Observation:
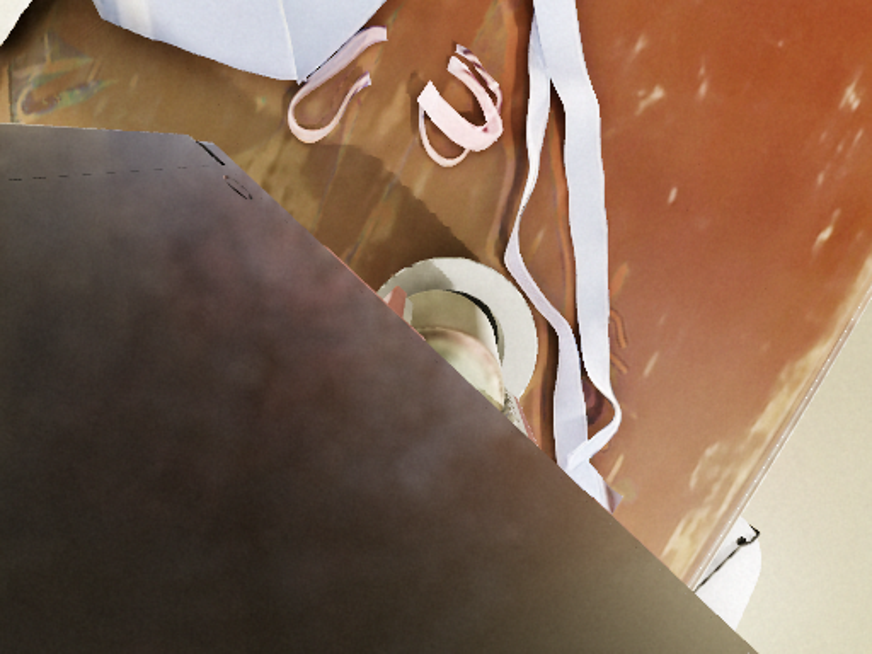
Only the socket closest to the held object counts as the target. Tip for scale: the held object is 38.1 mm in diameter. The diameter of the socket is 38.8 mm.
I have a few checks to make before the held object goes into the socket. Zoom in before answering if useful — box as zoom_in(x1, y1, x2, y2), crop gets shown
zoom_in(310, 240, 530, 460)
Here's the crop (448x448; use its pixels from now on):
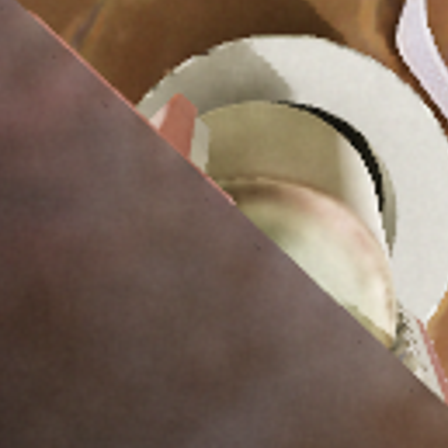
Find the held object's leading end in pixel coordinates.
x=258, y=214
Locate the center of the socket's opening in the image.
x=281, y=217
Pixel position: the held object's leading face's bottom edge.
x=259, y=322
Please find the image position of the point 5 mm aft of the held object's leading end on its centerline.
x=258, y=224
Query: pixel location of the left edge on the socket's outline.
x=165, y=217
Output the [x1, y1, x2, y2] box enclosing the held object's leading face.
[141, 100, 375, 321]
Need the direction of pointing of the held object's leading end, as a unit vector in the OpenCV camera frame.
[0.02, -0.30, 0.95]
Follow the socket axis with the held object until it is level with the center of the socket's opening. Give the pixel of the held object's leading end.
x=259, y=208
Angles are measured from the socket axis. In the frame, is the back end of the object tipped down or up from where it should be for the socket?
down
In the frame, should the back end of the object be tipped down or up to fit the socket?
up
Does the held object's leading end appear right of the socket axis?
no
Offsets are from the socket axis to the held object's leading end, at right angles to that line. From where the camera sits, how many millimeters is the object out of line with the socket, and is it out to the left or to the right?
3.7 mm, to the left
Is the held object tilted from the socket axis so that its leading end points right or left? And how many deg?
right, 1 degree
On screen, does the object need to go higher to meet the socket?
No
